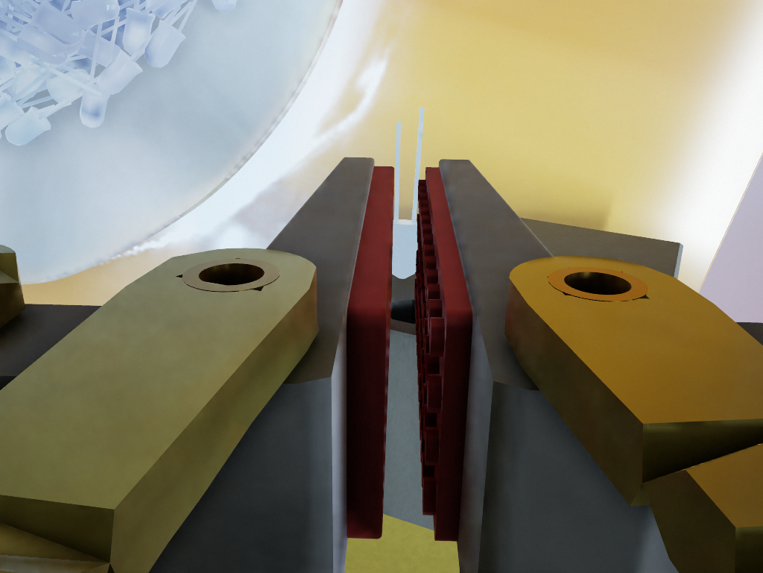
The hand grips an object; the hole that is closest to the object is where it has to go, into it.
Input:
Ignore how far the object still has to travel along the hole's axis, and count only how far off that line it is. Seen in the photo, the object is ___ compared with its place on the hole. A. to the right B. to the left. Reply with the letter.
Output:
B

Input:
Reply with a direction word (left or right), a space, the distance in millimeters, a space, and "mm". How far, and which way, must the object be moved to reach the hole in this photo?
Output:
right 2.0 mm

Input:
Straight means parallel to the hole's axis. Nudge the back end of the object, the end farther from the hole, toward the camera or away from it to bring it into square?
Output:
Toward the camera

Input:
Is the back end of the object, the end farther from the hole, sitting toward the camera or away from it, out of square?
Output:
Away from it

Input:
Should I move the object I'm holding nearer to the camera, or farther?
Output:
I should move it farther.

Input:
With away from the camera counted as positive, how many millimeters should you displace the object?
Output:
6.4 mm

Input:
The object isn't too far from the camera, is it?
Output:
No, it isn't.
